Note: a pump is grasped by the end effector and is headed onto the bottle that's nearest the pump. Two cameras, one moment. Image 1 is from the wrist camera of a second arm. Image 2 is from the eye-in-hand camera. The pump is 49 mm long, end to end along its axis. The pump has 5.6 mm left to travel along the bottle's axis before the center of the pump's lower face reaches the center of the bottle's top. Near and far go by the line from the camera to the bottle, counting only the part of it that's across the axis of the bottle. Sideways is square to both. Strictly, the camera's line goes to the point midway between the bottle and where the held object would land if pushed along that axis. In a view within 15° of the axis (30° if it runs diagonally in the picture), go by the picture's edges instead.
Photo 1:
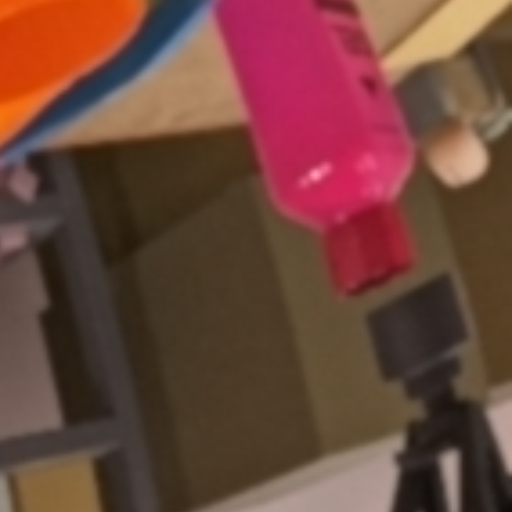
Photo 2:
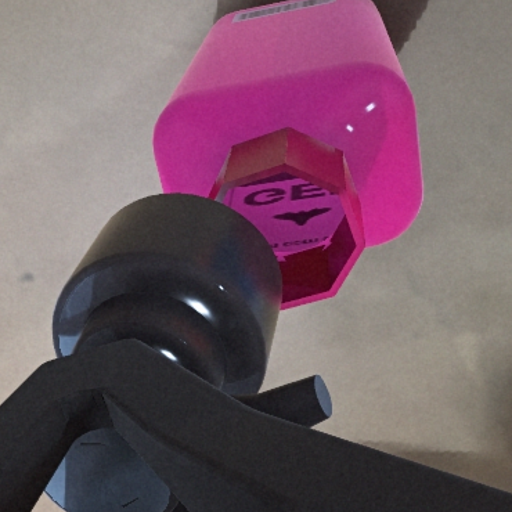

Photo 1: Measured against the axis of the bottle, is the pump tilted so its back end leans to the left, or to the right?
Right

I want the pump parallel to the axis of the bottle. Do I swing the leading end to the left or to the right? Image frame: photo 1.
Right

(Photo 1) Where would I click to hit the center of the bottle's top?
(376, 281)

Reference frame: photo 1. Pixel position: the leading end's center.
(408, 294)

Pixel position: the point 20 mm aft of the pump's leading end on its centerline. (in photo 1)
(427, 357)

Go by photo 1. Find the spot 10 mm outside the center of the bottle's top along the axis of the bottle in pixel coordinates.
(385, 313)

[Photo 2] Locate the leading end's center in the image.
(184, 281)

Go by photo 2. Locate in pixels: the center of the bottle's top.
(280, 241)

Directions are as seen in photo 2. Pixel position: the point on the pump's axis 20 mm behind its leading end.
(157, 346)

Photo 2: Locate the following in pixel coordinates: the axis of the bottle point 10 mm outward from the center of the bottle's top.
(278, 268)

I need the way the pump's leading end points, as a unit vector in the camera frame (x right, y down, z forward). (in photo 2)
[0.25, -0.49, 0.84]

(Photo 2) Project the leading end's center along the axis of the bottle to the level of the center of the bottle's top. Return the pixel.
(188, 267)

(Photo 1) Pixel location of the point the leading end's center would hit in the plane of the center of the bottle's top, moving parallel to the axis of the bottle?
(403, 276)

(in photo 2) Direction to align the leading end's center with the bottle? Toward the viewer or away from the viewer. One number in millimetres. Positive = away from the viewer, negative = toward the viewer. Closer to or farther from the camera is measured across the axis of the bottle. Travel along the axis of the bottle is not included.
-9

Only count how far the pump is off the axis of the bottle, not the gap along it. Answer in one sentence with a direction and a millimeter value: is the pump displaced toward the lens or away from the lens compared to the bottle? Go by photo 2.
It is displaced 9 mm away from the lens.

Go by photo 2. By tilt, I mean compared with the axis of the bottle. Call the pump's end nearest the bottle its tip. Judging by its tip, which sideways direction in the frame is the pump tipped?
Right

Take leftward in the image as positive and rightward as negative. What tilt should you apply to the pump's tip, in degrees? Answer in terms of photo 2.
4°
